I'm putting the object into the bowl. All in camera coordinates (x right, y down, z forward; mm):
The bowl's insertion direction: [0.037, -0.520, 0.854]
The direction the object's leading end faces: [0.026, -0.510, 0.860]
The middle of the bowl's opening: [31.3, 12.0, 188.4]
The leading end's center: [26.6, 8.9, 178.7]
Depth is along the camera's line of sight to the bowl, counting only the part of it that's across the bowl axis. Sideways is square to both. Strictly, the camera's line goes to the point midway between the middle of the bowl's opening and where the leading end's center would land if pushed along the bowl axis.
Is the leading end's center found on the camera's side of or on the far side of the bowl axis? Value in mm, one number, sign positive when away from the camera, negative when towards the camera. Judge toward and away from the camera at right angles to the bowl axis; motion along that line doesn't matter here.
-9
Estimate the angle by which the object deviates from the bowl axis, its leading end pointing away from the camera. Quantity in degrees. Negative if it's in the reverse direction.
0
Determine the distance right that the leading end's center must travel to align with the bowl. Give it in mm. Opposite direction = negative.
+3
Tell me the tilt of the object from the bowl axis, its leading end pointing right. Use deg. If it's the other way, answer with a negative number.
-1
